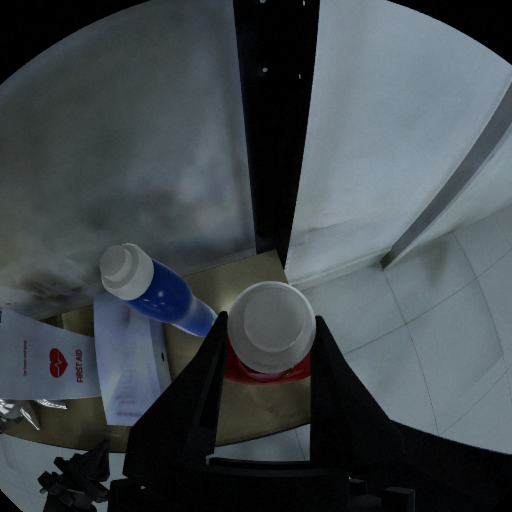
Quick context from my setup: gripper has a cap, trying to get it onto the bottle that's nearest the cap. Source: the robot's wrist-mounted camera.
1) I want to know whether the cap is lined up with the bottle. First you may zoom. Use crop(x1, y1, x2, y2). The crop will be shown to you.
crop(200, 280, 340, 420)
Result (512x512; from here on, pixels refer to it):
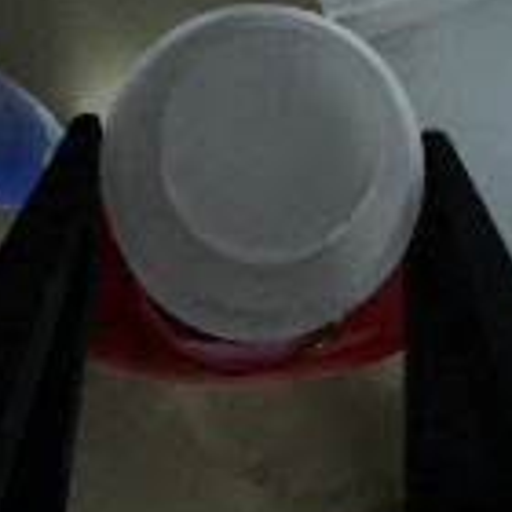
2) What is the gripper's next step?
Tilt the cap's top 4° toward the bottom of the picture, pivoting on its bottom. Shift the cap 3 mm left and 11 mm toward the bottom of the picture. Then guide it straight on.
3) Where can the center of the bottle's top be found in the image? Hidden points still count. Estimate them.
[239, 266]
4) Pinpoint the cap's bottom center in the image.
[256, 188]
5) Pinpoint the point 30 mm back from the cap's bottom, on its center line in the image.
[268, 141]
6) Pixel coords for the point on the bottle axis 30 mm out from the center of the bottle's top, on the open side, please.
[239, 260]
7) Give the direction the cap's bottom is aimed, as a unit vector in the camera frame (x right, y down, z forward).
[0.01, 0.49, 0.87]
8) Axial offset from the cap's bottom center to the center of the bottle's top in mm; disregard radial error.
Hard to tell from nearly end-on: about 15 to 32 mm. A side view would settle it.
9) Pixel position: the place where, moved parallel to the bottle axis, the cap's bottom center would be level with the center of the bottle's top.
[254, 204]
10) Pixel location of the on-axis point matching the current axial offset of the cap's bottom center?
[239, 261]
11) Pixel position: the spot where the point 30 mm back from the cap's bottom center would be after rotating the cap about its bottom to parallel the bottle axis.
[260, 160]
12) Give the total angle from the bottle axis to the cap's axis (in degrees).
5°
